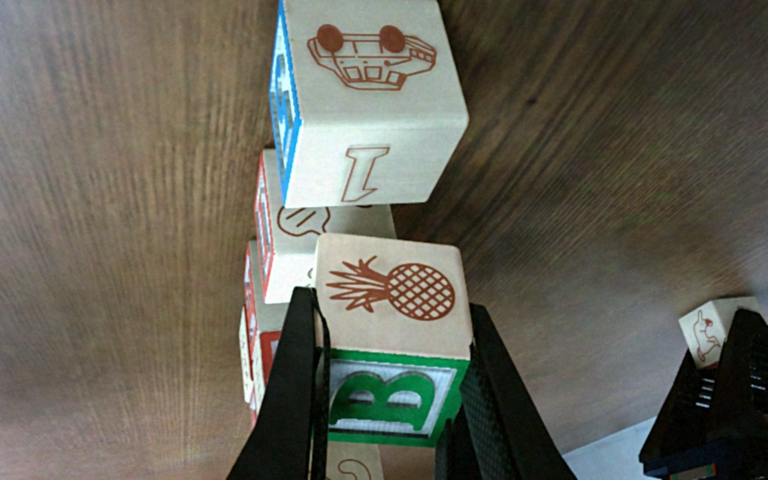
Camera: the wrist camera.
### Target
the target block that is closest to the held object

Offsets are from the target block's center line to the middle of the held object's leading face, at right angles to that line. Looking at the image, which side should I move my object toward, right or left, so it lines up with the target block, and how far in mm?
Left, 11.3 mm
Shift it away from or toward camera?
Away
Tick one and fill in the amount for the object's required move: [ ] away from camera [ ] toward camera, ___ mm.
Away from camera, 18.3 mm
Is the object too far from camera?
No
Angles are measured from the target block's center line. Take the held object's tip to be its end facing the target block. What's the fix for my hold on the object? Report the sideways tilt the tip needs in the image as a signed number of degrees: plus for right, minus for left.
-7°
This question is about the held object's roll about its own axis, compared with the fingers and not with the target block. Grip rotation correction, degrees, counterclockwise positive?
-3°
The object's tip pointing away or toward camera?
away
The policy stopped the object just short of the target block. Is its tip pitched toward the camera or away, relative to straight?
Its tip is pitched away from the camera.
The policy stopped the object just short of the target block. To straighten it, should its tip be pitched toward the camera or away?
Its tip should be pitched toward the camera.
